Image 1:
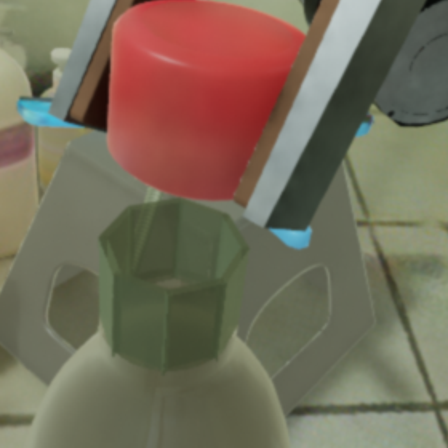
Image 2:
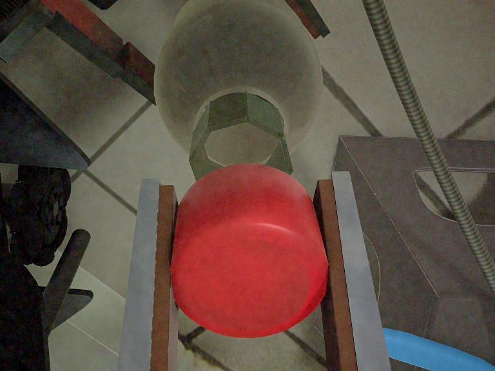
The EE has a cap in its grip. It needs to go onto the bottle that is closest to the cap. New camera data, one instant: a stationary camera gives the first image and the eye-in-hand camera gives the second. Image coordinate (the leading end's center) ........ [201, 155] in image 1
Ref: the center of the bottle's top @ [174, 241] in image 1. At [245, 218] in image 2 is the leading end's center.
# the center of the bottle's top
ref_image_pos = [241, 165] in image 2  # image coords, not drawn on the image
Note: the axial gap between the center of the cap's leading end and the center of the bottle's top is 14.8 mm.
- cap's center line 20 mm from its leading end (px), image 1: [216, 45]
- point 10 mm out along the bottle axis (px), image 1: [178, 196]
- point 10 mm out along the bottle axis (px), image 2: [241, 184]
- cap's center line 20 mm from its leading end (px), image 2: [249, 277]
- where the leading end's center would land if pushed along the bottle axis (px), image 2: [245, 188]
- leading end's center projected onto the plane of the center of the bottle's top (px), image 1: [194, 223]
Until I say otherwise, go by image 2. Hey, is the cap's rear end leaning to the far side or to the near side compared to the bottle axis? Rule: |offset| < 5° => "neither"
neither
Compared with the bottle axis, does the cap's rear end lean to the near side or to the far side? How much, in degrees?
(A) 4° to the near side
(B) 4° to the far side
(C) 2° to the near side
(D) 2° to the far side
B
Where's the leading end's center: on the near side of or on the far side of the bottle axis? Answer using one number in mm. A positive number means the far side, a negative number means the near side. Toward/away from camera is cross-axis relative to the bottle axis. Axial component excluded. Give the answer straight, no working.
+6
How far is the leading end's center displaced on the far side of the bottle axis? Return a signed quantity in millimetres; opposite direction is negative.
+6
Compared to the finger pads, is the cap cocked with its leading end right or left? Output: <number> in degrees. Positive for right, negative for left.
0
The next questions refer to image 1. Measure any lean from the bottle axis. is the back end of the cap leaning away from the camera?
yes
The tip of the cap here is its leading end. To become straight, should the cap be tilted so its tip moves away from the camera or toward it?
It should be tilted so its tip moves away from the camera.
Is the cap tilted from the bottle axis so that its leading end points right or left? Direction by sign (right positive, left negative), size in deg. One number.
-1
